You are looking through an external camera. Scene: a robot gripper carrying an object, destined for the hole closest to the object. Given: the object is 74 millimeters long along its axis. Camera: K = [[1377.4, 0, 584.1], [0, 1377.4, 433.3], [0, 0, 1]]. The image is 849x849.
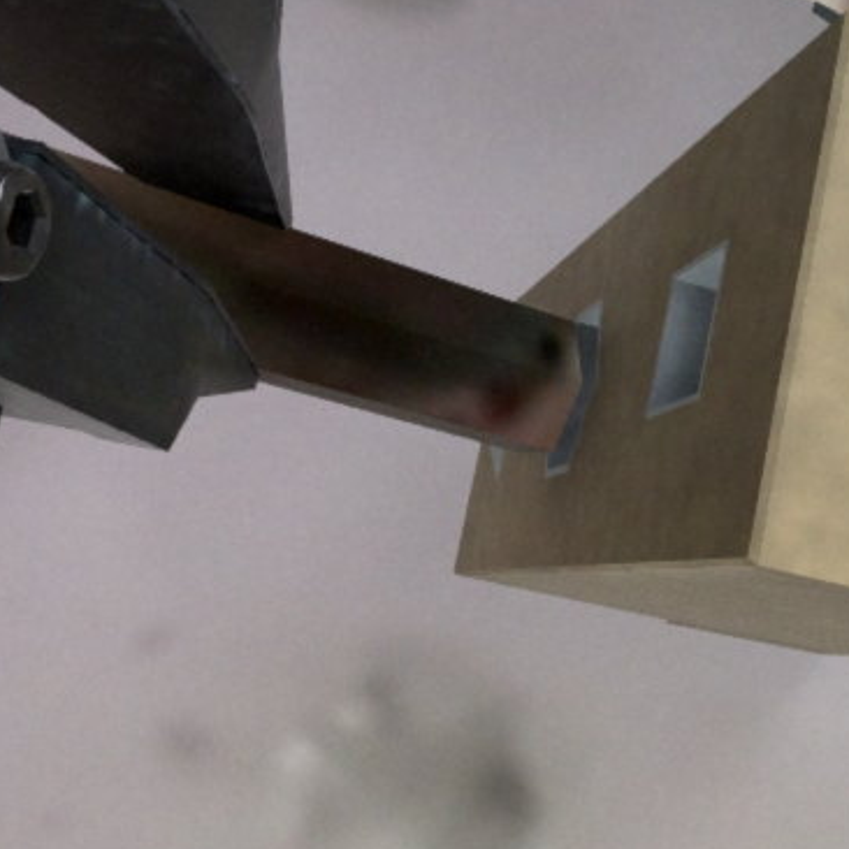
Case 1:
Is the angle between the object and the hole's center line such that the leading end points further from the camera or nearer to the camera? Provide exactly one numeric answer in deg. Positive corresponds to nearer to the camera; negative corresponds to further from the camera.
-15
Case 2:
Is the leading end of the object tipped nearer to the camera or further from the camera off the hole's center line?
further
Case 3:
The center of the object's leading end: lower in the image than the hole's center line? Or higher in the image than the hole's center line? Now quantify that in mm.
lower, 0.5 mm
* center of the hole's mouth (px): (572, 390)
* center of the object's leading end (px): (547, 388)
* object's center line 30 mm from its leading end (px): (268, 315)
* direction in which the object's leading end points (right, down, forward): [0.85, 0.21, 0.49]
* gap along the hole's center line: 2.6 mm
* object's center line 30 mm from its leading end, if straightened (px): (256, 315)
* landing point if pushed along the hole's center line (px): (571, 394)
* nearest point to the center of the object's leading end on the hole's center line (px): (548, 383)
